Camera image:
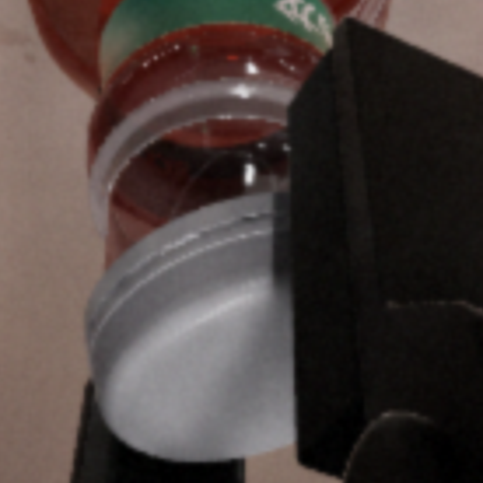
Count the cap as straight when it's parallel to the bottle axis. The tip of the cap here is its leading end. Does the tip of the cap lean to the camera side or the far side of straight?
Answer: It leans to the camera side, by 10°.
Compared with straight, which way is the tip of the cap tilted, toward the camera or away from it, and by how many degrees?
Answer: Toward the camera, 10°
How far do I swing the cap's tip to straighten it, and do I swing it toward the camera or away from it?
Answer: 10°, away from the camera
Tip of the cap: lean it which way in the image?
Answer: Right
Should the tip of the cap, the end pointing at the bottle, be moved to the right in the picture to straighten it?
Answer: Yes
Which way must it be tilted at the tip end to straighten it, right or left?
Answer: right
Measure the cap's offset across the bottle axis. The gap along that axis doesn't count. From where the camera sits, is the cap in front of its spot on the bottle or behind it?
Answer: in front
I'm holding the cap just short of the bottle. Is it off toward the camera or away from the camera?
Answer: It's off toward the camera.
